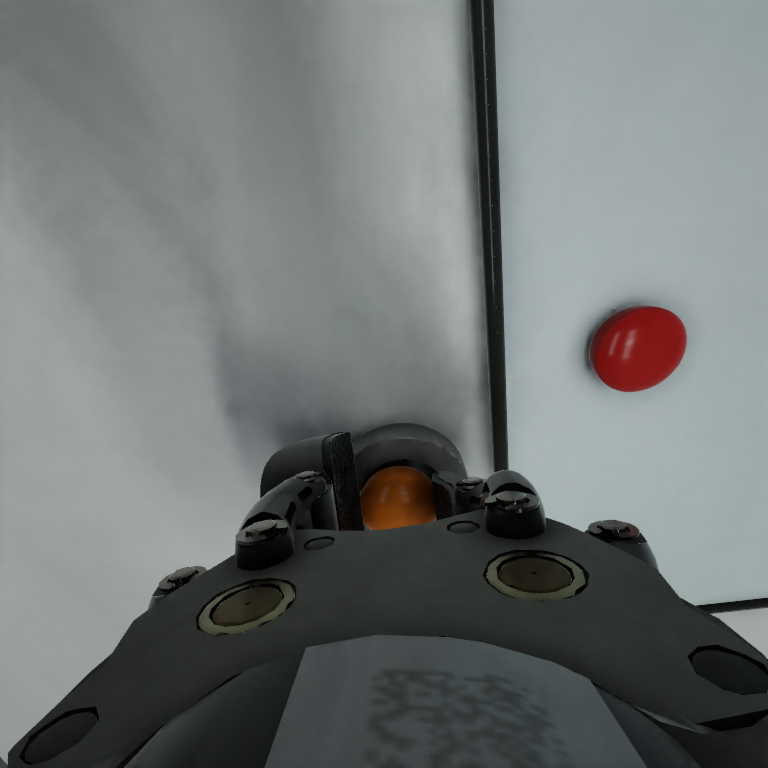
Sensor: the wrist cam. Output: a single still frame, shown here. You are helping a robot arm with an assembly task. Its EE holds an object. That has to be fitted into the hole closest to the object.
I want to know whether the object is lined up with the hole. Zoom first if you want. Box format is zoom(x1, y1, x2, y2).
zoom(330, 400, 520, 590)
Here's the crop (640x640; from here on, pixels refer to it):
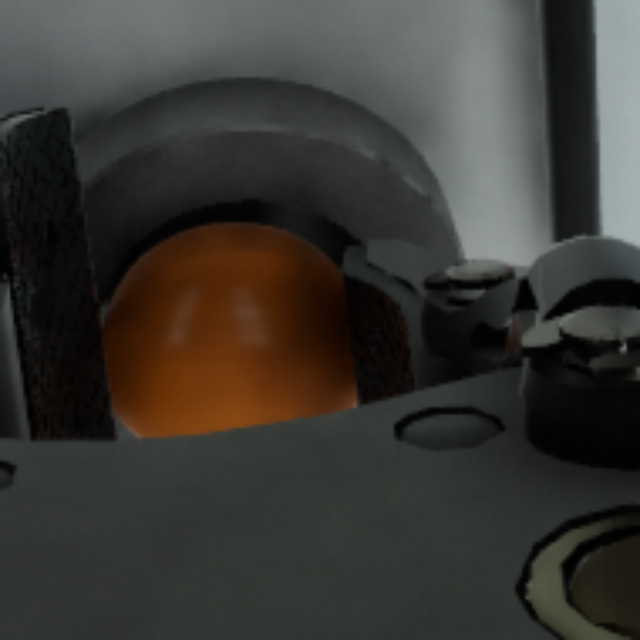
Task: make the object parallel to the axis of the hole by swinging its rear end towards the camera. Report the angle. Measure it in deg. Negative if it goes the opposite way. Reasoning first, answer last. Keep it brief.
If it were straight, the object would be seen about 40° from end-on
It's seen about 39° from end-on
Its rear end leans 40 - 39 = 1° towards the camera, so its leading end points away from the camera
=> -1
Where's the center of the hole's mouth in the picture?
(246, 321)
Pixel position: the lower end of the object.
(232, 325)
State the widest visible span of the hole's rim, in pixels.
289
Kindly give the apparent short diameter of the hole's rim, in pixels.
230
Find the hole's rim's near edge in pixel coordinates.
(236, 200)
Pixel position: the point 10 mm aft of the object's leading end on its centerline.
(237, 385)
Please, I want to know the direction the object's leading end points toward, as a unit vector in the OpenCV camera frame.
[-0.02, -0.39, 0.92]
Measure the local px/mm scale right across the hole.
8.5
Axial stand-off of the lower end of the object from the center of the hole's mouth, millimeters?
2.5 mm
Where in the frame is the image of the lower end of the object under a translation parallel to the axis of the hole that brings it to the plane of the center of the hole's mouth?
(231, 311)
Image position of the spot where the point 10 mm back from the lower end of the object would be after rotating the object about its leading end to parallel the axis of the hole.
(236, 387)
